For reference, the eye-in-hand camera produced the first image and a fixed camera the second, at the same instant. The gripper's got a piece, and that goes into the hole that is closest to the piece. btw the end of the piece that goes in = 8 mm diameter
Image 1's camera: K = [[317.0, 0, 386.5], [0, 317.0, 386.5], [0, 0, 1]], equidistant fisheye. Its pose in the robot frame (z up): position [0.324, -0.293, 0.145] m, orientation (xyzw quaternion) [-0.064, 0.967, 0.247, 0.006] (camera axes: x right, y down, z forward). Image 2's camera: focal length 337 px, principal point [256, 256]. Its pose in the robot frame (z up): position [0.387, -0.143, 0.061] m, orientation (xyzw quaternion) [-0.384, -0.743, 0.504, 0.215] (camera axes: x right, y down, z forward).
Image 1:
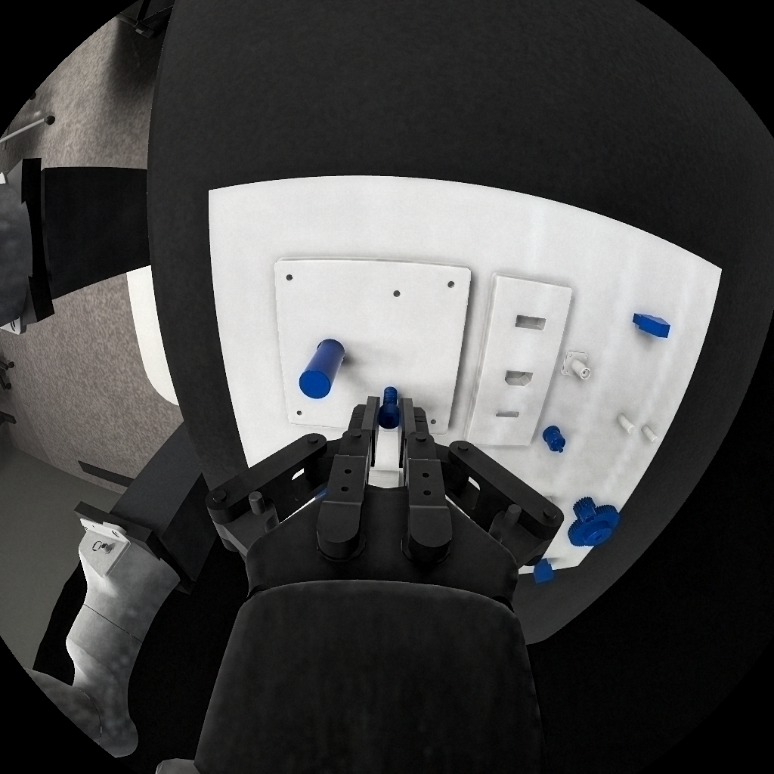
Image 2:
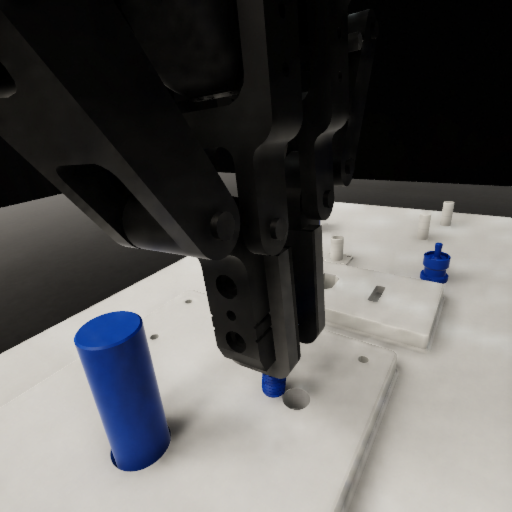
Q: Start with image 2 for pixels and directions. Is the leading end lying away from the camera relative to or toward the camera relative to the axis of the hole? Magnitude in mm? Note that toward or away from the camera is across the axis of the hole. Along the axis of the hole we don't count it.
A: 3.9 mm away
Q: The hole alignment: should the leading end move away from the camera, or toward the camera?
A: toward
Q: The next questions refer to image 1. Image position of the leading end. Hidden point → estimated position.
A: [390, 391]
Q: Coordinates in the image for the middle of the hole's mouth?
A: [390, 402]
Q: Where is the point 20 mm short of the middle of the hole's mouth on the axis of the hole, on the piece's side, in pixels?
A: [389, 420]
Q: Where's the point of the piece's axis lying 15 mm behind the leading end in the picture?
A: [389, 406]
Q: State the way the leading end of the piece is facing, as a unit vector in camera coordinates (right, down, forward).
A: [0.05, -0.57, 0.82]
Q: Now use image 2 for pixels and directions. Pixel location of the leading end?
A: [273, 388]
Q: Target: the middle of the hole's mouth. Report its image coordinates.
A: [296, 398]
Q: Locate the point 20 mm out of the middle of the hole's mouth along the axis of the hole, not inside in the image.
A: [295, 349]
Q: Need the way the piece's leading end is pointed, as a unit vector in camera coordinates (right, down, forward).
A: [-0.02, 0.89, 0.45]
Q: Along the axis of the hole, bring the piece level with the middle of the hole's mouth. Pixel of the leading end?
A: [273, 389]
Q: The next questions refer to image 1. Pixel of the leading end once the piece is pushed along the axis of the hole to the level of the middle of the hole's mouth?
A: [390, 391]
